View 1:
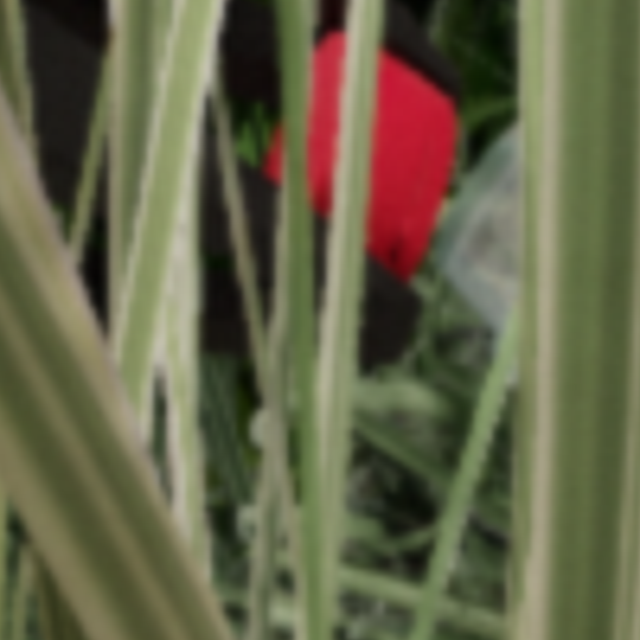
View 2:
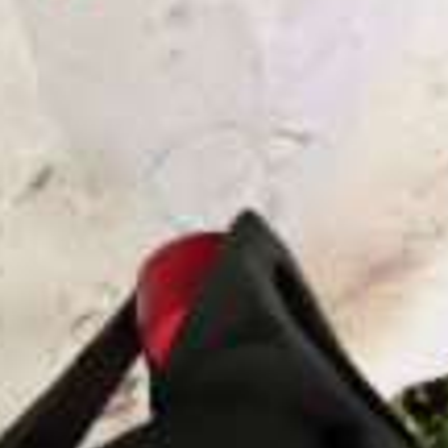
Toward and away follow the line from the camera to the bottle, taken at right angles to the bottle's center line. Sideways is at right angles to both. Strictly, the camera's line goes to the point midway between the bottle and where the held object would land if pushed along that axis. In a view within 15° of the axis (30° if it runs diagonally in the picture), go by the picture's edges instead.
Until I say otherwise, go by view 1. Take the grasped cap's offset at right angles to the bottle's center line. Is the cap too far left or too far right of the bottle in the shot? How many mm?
Left, 10.9 mm

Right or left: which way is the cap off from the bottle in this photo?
It's off to the left.

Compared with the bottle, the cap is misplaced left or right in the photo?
Left

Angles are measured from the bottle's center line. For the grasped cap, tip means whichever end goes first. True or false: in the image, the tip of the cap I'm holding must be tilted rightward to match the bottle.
False

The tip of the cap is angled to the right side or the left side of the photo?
It is angled to the right side.

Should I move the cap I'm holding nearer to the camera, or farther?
I should move it farther.

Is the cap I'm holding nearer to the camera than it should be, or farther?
It's nearer than it should be.
